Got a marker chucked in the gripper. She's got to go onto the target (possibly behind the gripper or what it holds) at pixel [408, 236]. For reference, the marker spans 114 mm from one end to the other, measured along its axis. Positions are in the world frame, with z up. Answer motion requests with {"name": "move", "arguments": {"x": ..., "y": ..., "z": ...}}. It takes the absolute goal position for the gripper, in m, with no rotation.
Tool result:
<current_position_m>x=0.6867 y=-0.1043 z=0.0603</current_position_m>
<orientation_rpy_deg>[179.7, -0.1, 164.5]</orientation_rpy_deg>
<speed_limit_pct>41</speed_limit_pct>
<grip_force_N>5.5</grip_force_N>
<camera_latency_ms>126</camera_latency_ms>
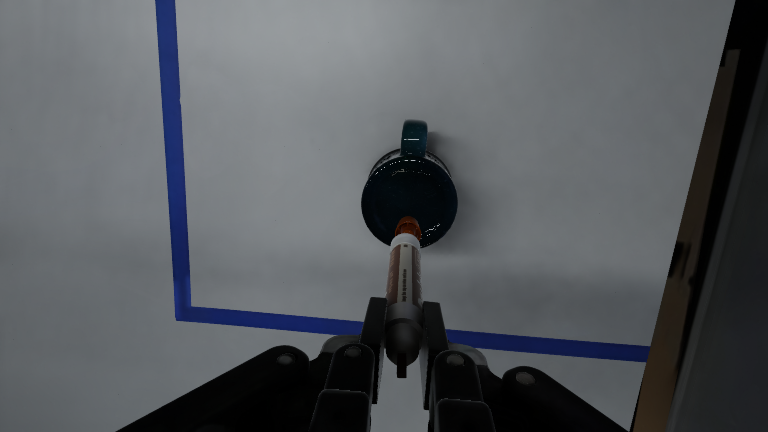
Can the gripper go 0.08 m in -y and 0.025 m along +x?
{"name": "move", "arguments": {"x": 0.7117, "y": -0.1843, "z": 0.0603}}
